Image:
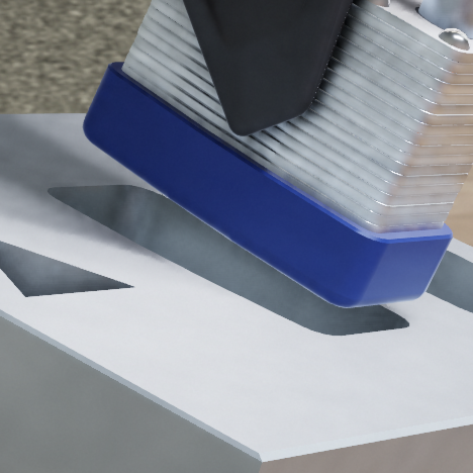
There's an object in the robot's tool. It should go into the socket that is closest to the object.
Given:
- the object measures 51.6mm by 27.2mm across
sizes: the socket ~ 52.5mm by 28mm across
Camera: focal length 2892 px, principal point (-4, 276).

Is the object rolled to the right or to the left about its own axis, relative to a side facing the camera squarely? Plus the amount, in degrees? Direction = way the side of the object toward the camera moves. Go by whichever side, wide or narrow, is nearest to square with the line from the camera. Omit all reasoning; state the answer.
28° left
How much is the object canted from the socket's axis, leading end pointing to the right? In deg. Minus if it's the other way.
-6
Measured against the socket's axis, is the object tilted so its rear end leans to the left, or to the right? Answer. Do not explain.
right
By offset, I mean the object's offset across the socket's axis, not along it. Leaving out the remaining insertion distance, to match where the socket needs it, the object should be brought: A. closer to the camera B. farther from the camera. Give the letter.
A
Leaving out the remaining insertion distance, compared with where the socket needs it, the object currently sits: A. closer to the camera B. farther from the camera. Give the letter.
B
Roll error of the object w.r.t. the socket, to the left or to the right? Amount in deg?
1° right
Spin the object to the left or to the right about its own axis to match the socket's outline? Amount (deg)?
1° left
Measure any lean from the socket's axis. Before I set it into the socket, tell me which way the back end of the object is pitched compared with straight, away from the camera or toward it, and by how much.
Toward the camera by 3°
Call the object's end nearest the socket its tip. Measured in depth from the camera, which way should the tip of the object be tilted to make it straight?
Toward the camera
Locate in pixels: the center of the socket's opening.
(226, 256)
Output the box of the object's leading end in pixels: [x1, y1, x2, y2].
[63, 130, 431, 316]
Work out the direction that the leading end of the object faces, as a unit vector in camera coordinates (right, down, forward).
[-0.38, 0.86, 0.34]
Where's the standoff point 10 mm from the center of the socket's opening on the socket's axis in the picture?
(247, 191)
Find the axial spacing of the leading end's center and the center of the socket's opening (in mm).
5.9
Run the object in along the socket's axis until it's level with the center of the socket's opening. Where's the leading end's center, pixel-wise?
(233, 256)
